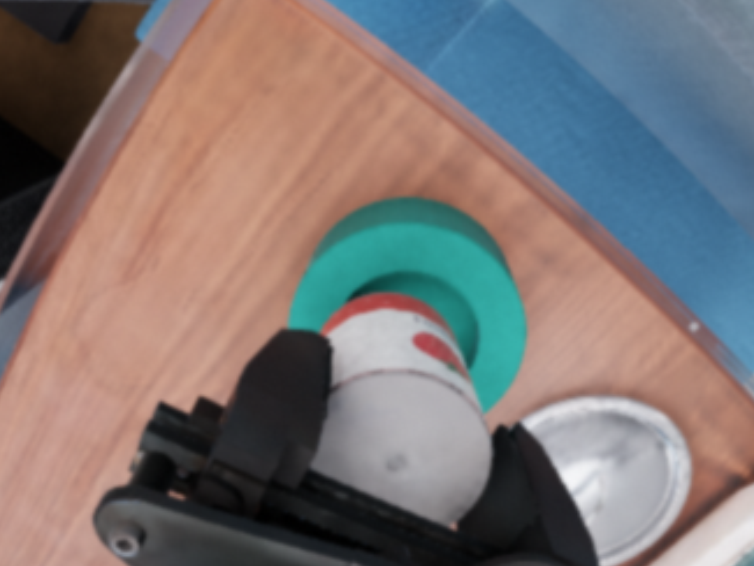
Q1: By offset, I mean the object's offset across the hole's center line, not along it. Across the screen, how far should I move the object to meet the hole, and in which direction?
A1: 6.2 mm to the right
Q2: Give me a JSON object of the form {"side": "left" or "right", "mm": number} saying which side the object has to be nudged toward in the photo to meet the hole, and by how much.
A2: {"side": "right", "mm": 6.2}
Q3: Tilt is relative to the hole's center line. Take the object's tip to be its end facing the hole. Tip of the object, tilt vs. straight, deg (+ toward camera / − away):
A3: -4.4°
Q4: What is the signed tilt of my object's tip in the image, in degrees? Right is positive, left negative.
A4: -3.6°
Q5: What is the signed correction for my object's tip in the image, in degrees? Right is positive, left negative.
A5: 3.6°
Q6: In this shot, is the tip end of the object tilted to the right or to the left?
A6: It's tilted to the left.
